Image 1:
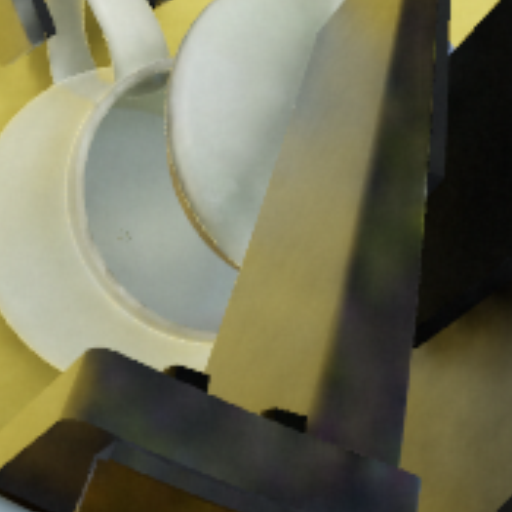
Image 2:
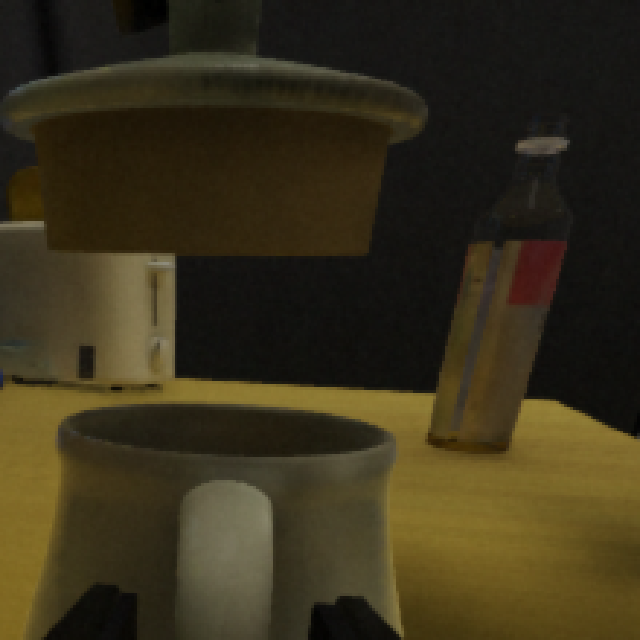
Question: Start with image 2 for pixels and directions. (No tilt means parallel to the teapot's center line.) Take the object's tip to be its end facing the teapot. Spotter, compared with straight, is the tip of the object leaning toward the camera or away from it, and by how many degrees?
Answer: Away from the camera, 4°
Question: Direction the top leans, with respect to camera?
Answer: Toward the camera.
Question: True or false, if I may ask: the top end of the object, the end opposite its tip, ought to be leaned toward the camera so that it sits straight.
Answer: False
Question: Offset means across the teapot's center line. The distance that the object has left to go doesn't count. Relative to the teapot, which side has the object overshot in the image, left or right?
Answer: Left
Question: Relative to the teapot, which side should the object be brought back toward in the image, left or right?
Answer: Right
